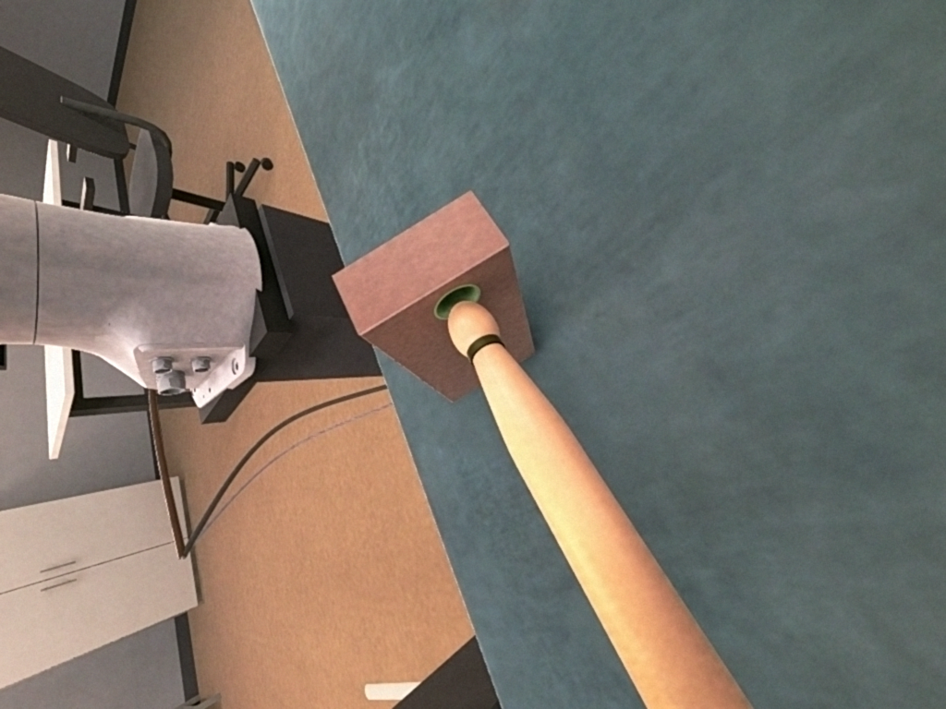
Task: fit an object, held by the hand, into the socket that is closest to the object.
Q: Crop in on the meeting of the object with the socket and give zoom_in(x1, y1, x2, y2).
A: zoom_in(340, 240, 560, 460)
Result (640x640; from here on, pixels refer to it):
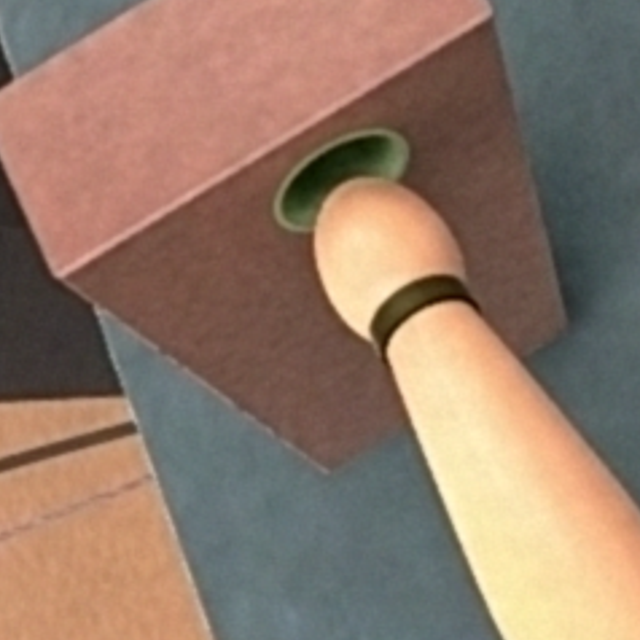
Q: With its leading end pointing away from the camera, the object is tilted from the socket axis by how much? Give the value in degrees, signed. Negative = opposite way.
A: 11
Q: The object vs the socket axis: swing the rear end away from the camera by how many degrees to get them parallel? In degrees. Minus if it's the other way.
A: 11
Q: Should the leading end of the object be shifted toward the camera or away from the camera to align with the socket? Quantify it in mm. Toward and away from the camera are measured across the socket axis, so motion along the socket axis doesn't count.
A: 1.8 mm toward
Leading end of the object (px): (348,194)
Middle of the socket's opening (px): (342,182)
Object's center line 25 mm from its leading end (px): (450,366)
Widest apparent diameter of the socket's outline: 137 px
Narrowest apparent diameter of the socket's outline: 69 px
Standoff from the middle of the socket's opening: 0.6 mm
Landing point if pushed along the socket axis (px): (345,190)
